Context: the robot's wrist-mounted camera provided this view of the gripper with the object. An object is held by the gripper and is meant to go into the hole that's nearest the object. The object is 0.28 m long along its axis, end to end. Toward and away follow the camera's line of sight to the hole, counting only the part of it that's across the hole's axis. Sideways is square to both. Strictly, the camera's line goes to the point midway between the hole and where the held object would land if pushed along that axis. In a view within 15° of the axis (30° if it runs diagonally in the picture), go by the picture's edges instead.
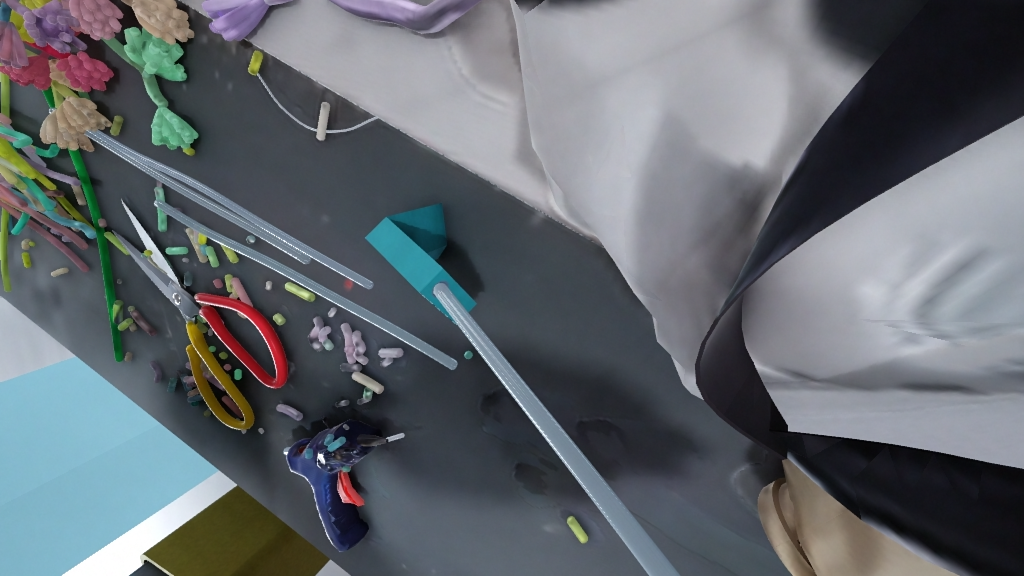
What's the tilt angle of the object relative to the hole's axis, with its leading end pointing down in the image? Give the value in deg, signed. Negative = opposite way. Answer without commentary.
-6
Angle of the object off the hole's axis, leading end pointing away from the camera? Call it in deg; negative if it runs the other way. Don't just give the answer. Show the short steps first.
If it were straight, the object would be seen about 49° from end-on
It's seen about 46° from end-on
Its rear end leans 49 - 46 = 3° towards the camera, so its leading end points away from the camera
So: 3
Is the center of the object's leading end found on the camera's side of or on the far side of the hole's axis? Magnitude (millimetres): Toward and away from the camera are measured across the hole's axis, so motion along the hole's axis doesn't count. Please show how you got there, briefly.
Leading end at (437, 286), hole at (440, 289)
Gap along the axis ≈ 0.7 mm
Pushed straight in, it lands at (437, 285)
Its miss has a component of 4.7 px towards the camera
Scale that way ≈ 1.41 px/mm
Offset = 4.7 / 1.41 = 3.3 mm
So: 3.3 mm to the camera's side
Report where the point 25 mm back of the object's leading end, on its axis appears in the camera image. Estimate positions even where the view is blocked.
(463, 319)
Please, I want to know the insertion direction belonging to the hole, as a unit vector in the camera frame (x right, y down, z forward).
[-0.64, -0.53, 0.56]
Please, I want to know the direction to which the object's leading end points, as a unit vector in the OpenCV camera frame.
[-0.55, -0.57, 0.62]
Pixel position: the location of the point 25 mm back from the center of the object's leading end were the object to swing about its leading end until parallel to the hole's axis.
(469, 317)
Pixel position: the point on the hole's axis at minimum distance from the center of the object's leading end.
(441, 289)
